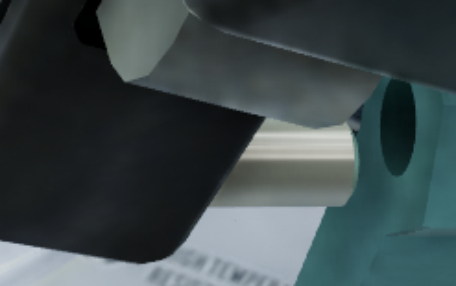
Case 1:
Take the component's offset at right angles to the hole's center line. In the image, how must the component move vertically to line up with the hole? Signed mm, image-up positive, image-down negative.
+4 mm

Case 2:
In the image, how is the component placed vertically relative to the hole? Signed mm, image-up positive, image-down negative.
-4 mm

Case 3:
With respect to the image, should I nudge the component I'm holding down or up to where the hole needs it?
up

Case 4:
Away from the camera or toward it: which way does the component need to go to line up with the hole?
away

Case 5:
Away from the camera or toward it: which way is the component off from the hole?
toward

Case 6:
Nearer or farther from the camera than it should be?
nearer
